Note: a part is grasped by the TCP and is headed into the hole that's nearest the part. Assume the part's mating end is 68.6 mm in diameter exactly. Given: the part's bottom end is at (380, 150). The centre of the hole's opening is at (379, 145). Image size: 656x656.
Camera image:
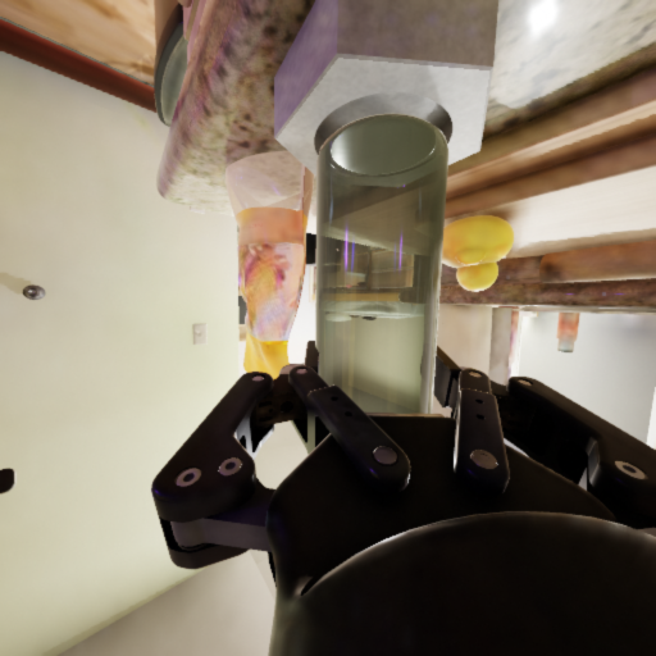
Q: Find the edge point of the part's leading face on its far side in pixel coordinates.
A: (378, 176)
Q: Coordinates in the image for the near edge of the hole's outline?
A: (381, 92)
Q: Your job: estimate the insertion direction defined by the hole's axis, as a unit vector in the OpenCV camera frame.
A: [0.02, -0.99, -0.10]
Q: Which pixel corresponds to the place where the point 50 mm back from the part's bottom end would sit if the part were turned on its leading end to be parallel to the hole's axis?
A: (376, 245)
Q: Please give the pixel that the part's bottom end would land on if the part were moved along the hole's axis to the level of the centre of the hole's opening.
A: (380, 145)
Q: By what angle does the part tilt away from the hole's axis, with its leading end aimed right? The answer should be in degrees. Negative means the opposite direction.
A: -0.3
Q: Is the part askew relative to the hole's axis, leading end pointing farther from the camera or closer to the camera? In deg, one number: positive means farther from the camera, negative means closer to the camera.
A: -1.1
